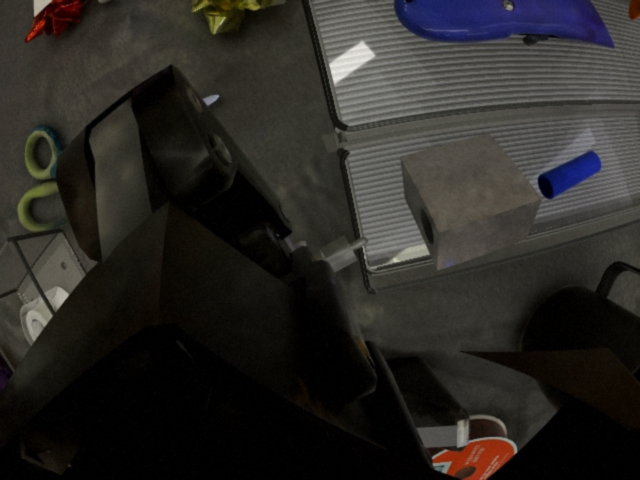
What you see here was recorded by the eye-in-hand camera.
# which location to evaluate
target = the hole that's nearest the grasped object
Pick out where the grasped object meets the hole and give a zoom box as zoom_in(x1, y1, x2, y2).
zoom_in(300, 160, 480, 340)
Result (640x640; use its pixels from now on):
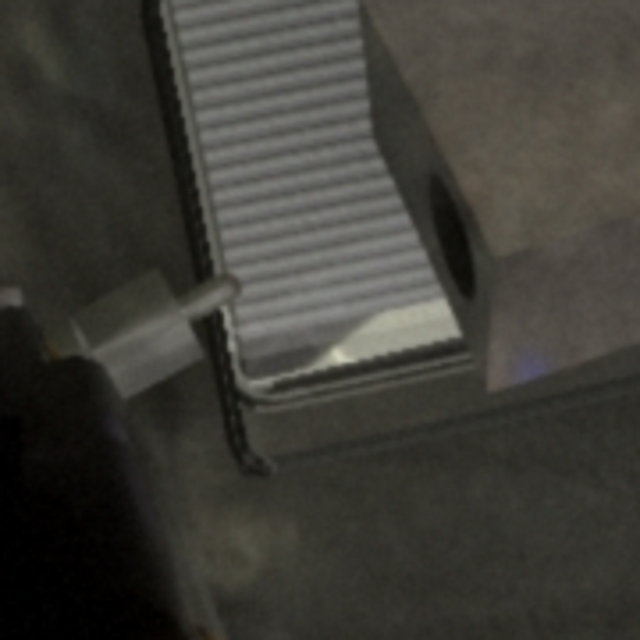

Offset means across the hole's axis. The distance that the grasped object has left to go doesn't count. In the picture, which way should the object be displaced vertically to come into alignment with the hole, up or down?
Down

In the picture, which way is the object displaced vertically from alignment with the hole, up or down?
Up

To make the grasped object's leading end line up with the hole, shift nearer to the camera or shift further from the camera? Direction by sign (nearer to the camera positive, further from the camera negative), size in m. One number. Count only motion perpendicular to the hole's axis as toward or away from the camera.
-0.0030

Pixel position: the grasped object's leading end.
(239, 280)

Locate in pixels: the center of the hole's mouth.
(451, 237)

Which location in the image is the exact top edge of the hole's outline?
(431, 173)

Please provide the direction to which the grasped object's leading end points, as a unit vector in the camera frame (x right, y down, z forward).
[0.88, -0.47, -0.04]

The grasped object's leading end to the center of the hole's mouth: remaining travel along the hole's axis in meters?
0.0276 m

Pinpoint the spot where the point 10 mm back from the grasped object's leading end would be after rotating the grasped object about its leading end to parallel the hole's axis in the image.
(162, 304)

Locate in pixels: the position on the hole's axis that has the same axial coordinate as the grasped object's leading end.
(245, 300)

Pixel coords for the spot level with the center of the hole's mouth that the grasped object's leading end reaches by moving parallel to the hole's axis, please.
(450, 216)
